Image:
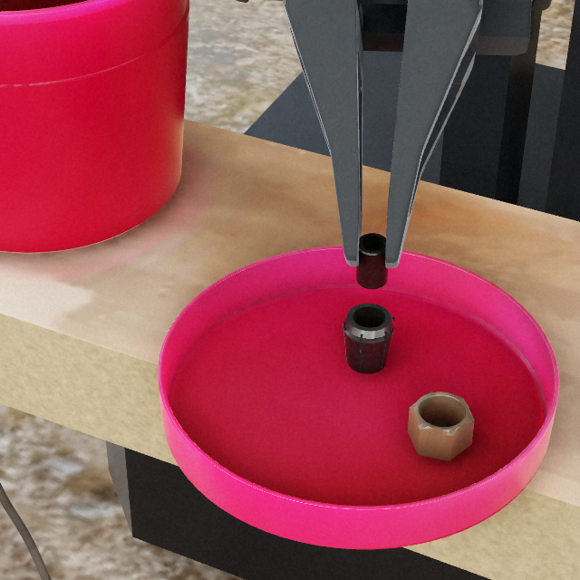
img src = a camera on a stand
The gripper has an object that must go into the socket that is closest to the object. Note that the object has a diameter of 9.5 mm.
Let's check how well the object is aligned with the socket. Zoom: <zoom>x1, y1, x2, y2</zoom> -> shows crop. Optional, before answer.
<zoom>280, 220, 430, 370</zoom>
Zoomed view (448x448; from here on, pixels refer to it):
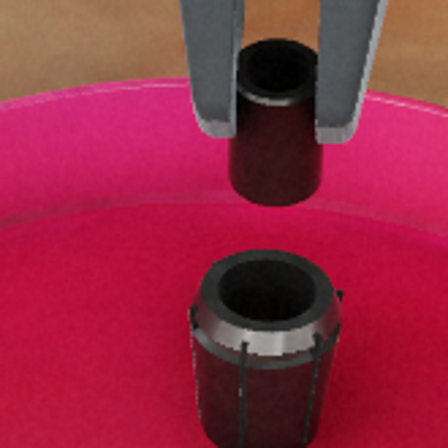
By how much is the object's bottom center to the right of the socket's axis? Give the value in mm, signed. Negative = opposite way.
0
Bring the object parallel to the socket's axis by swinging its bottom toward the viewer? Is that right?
Yes
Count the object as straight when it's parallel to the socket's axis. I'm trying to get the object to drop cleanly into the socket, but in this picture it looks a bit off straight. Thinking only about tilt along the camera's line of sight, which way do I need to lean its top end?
Away from the camera
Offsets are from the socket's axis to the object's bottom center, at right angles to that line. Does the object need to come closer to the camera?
Yes.
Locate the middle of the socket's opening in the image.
(267, 290)
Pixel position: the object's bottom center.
(275, 176)
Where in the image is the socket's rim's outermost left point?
(216, 287)
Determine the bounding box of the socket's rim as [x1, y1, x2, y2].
[217, 259, 316, 321]
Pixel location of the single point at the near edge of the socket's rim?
(265, 322)
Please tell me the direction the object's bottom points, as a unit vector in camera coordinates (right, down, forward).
[0.03, 0.70, 0.71]
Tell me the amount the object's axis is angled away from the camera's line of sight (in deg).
44.9
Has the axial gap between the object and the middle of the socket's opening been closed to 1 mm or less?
No
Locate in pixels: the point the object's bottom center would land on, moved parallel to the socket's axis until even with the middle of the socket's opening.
(269, 280)
